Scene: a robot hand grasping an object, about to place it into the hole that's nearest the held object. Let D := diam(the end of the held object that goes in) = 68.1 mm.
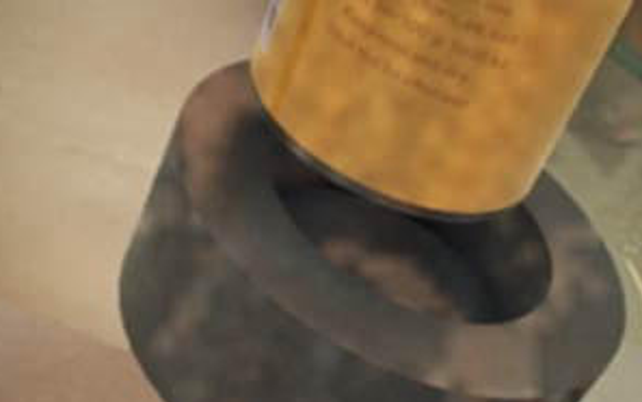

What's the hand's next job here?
Swing the object's top 3° right, pivoting on its lower end. Move the object 14 mm right and 6 mm towards the camera. Then push it straight in.
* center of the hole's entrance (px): (416, 210)
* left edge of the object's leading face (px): (255, 53)
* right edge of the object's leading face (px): (528, 194)
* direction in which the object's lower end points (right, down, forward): [-0.40, 0.67, 0.62]
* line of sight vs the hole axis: 58°
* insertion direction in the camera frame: [-0.45, 0.64, 0.63]
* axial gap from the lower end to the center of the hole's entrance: 13 mm
